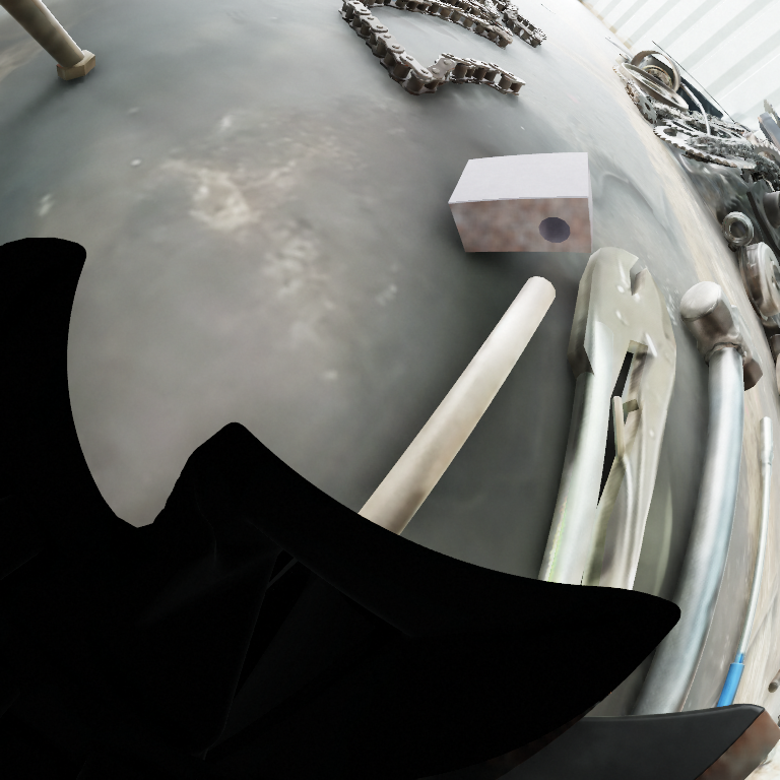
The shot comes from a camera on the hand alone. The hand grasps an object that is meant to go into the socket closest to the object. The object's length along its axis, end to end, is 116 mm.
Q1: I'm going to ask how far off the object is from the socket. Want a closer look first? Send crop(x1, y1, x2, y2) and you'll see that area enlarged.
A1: crop(450, 210, 680, 440)
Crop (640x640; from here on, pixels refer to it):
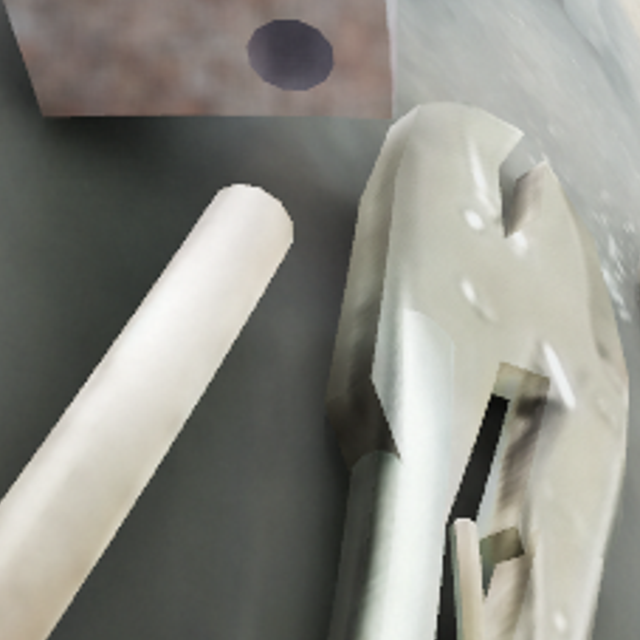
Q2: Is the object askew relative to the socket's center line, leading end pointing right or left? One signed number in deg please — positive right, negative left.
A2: 15
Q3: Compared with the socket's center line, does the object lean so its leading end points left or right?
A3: Right
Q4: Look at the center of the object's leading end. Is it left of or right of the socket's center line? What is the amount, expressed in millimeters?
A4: 1.3 mm left
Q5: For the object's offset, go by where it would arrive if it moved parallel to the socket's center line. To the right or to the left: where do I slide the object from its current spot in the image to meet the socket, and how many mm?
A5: To the right, 1.3 mm
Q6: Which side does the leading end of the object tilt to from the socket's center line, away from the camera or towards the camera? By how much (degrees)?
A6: 4° away
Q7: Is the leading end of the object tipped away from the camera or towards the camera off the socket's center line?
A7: Away
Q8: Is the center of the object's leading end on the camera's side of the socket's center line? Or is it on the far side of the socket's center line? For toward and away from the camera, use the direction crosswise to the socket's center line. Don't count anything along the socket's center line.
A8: Far side
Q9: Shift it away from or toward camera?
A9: Toward
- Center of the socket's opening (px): (290, 55)
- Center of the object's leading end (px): (255, 215)
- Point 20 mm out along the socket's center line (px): (276, 158)
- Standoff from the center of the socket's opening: 25.6 mm
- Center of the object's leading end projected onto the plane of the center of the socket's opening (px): (277, 79)
